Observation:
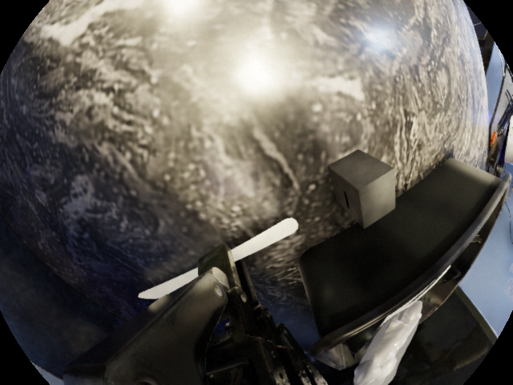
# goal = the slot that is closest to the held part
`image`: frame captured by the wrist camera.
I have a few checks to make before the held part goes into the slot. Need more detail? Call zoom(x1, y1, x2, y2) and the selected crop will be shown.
zoom(240, 110, 410, 280)
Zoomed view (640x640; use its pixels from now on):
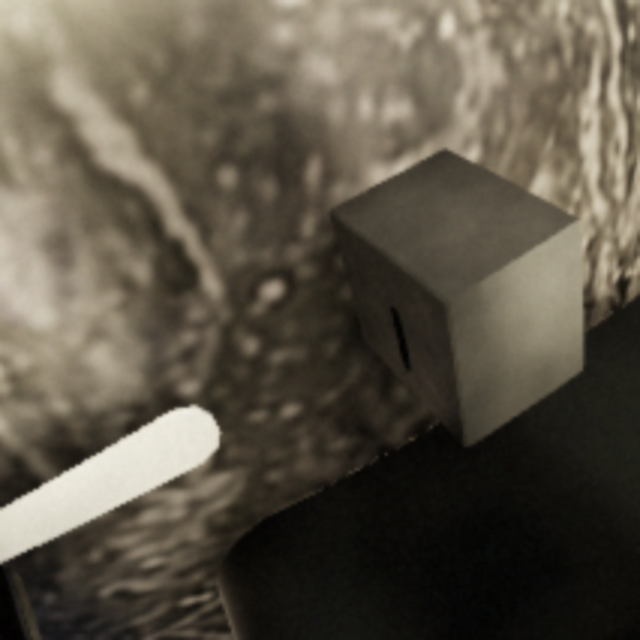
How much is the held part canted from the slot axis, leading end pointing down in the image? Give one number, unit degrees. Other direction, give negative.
-3
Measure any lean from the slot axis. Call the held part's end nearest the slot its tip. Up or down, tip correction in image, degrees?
Down 3°
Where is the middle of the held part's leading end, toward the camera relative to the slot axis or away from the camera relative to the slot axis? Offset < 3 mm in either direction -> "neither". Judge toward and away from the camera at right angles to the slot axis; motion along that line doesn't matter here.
neither
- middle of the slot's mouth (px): (402, 341)
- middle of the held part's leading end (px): (215, 421)
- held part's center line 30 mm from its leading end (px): (54, 512)
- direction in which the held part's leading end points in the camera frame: [0.84, -0.52, -0.14]
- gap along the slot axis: 33.0 mm
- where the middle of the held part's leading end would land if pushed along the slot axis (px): (392, 323)
